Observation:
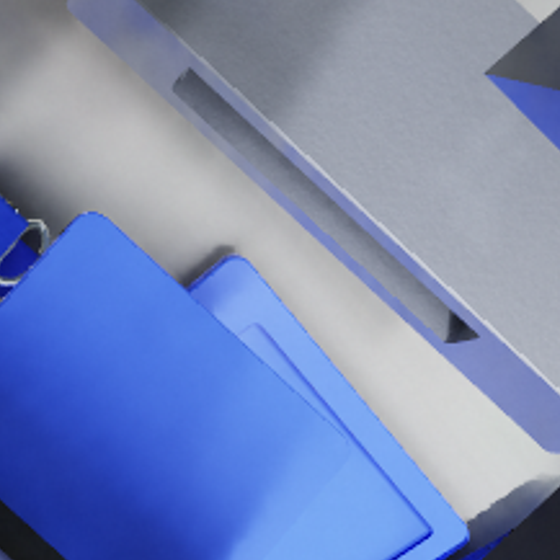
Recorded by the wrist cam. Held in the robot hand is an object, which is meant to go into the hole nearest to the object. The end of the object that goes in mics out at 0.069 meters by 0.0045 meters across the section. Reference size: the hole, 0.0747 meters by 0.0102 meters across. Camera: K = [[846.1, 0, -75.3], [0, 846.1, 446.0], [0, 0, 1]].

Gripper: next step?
It's lined up and straight, so push it straight in.
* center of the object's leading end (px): (222, 327)
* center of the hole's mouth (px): (322, 210)
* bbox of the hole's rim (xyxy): [169, 65, 482, 344]
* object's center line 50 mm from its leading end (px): (48, 526)
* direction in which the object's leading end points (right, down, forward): [0.66, -0.75, 0.02]
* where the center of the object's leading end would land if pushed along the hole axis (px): (327, 208)
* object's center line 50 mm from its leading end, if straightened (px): (46, 525)
